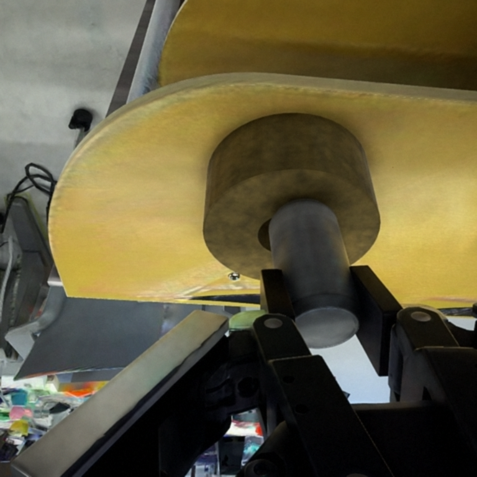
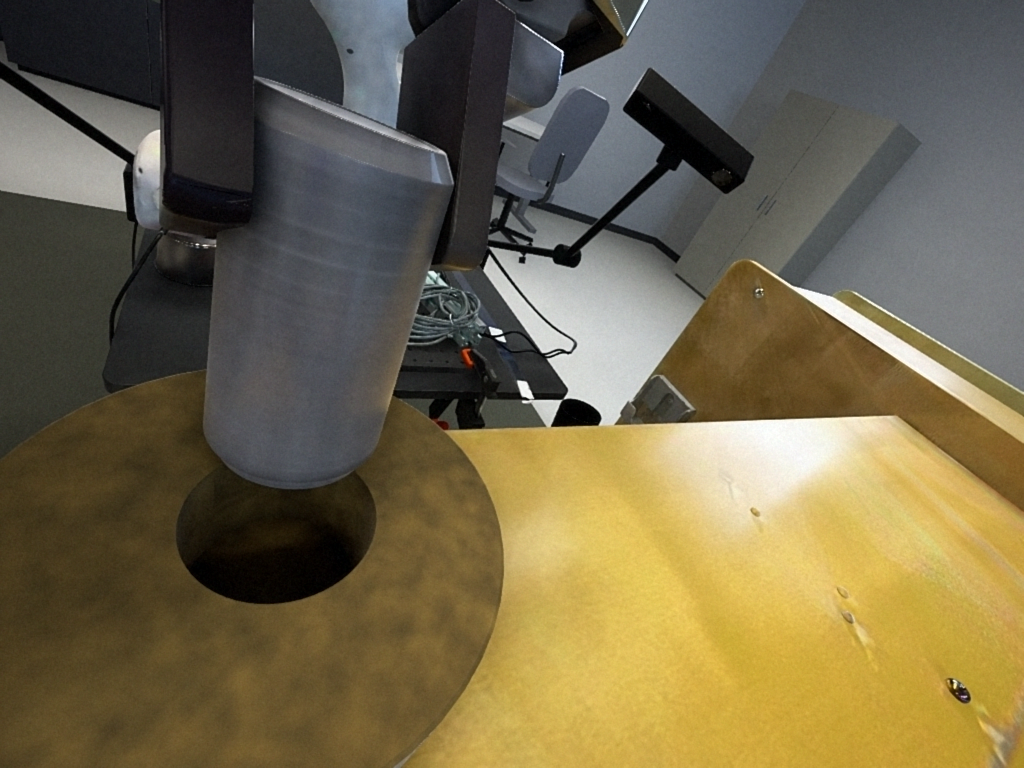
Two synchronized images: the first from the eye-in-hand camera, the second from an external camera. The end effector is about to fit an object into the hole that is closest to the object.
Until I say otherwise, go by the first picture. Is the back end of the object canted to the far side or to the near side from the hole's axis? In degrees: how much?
7.1° to the near side
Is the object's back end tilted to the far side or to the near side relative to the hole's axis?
near side
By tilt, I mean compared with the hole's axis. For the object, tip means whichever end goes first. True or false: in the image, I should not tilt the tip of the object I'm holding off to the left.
True
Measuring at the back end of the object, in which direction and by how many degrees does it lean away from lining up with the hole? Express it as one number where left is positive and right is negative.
-3.9°
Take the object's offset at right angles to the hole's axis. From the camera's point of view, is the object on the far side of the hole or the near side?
The near side
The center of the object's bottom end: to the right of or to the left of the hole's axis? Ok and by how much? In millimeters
5.1 mm right
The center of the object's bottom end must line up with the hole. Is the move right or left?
left
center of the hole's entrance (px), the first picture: [290, 235]
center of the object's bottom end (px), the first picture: [301, 220]
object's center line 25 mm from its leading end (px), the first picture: [310, 265]
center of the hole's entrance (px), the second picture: [286, 515]
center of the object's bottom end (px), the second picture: [295, 441]
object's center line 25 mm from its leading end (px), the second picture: [318, 317]
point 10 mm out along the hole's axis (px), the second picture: [293, 476]
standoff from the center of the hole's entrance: 2.9 mm
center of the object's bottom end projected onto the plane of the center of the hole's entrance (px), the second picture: [293, 452]
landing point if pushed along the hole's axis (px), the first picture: [301, 215]
